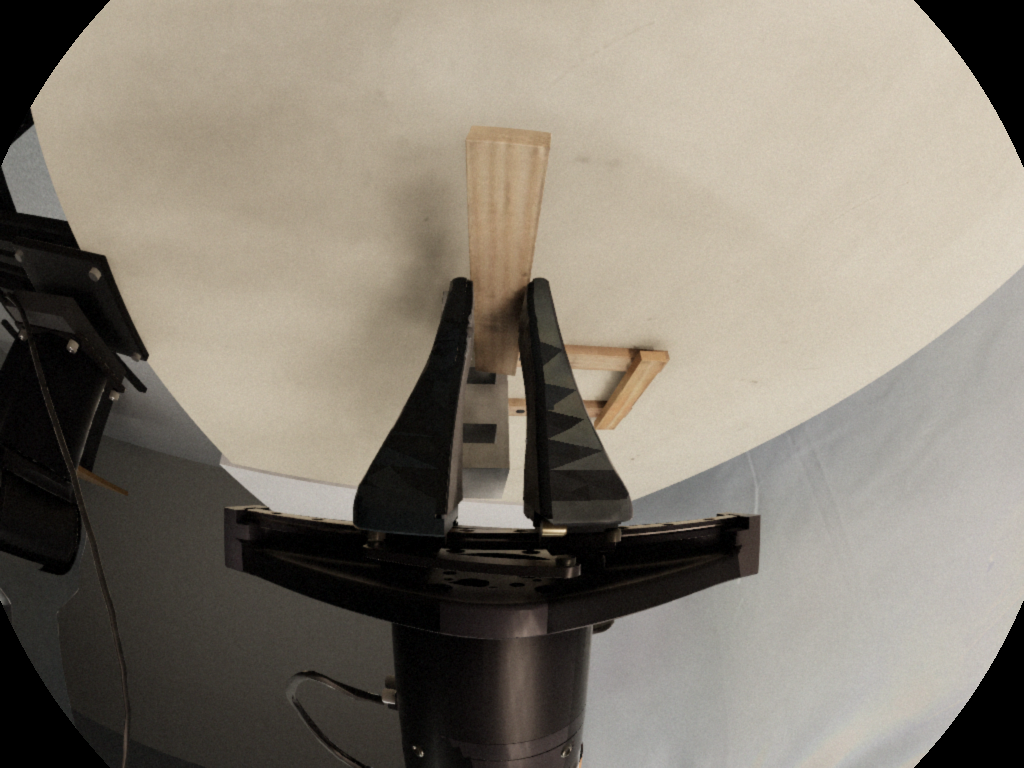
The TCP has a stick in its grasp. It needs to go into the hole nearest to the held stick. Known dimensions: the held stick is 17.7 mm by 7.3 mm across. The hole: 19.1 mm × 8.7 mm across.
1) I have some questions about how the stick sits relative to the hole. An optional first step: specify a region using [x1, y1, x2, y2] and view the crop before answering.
[430, 210, 620, 400]
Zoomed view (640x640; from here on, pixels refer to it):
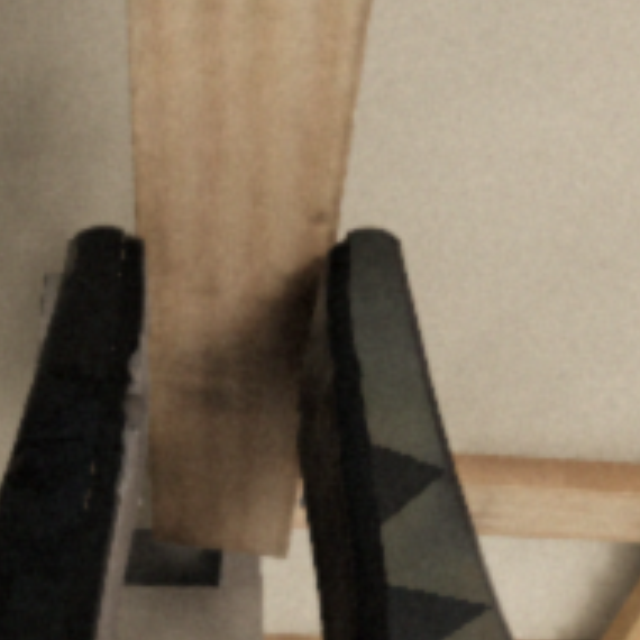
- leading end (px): (223, 527)
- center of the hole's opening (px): (152, 557)
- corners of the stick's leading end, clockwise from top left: (161, 494), (293, 511), (287, 560), (152, 543)
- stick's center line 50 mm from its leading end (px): (235, 295)
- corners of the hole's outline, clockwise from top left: (81, 527), (224, 530), (225, 587), (77, 584)
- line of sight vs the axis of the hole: 31°
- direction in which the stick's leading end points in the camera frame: [-0.06, 0.41, 0.91]
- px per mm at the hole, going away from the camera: 6.5
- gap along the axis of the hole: 3.4 mm
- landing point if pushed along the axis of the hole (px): (222, 541)
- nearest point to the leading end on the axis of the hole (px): (152, 543)
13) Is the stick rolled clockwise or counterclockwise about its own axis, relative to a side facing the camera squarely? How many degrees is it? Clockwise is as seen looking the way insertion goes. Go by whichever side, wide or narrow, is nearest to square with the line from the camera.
clockwise, 5°
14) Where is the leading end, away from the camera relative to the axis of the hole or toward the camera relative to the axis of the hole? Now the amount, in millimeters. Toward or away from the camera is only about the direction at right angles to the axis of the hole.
away, 3.1 mm
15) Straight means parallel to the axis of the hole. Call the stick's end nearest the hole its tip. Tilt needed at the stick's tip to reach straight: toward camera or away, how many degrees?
Toward, 6°
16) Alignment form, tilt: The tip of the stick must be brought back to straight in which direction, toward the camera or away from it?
The tip must be brought back 6° toward the camera.
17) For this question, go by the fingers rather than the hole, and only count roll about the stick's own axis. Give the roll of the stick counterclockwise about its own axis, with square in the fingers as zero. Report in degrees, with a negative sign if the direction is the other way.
-6
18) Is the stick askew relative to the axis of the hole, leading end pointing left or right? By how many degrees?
right, 1°
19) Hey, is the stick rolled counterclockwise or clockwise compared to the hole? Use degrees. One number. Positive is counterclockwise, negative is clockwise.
-8
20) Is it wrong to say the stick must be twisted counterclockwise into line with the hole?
No
